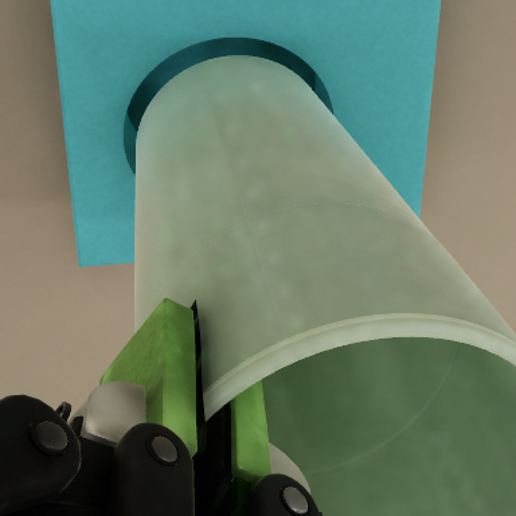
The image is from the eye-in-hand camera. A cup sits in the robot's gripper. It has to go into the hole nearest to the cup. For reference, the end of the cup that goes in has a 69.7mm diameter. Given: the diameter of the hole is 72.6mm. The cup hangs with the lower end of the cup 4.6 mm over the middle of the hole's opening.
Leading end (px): [232, 142]
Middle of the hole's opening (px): [230, 133]
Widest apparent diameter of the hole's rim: 212 px
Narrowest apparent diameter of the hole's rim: 181 px
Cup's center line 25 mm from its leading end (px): [244, 177]
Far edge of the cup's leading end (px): [248, 220]
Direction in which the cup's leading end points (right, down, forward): [-0.21, -0.39, 0.90]
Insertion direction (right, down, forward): [-0.16, -0.46, 0.88]
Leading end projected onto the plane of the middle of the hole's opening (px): [230, 135]
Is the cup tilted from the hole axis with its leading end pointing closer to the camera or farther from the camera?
Farther
